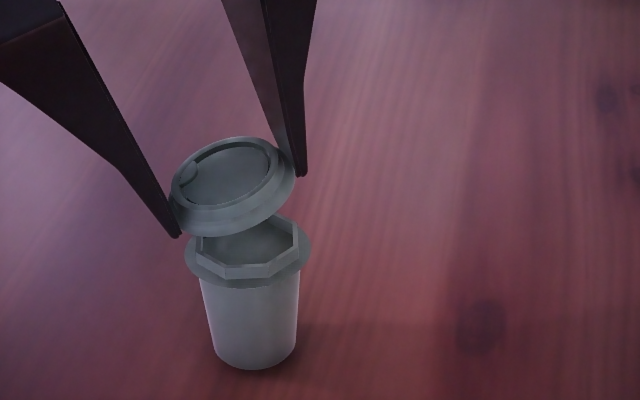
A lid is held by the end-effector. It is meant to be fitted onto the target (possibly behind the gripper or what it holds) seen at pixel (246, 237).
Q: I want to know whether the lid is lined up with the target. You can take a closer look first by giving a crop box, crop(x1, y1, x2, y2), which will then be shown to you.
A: crop(140, 60, 370, 290)
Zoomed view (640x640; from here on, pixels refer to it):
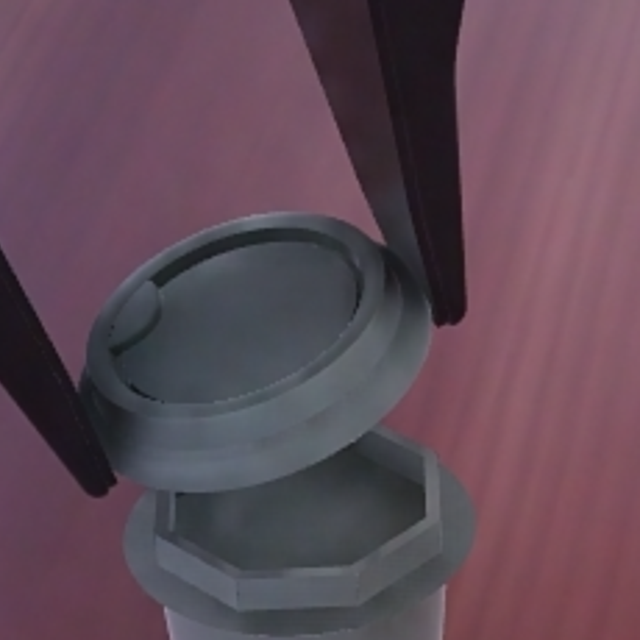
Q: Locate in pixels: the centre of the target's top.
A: (297, 492)
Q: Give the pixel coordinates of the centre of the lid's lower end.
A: (257, 366)
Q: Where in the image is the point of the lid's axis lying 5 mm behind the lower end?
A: (241, 328)
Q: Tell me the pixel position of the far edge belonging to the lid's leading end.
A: (246, 260)
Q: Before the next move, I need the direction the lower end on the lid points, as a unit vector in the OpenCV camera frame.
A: [0.27, 0.74, 0.62]
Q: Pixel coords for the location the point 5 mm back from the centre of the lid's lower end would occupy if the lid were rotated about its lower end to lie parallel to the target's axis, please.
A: (254, 323)
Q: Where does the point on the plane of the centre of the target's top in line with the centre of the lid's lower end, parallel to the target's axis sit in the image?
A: (267, 483)
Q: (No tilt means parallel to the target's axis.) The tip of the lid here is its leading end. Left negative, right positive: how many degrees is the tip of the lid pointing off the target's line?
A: 15°
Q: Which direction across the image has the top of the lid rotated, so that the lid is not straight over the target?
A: Left
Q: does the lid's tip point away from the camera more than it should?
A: yes
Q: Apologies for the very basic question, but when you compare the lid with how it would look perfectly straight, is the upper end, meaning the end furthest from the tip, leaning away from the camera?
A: No
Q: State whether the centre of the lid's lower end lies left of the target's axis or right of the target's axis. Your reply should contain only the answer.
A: left
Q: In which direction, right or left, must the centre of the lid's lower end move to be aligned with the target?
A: right
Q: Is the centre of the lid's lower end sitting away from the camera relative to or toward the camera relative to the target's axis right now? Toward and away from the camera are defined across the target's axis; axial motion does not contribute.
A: away
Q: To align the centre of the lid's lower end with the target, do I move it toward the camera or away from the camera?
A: toward
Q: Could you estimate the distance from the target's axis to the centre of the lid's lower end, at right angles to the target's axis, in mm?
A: 3.6
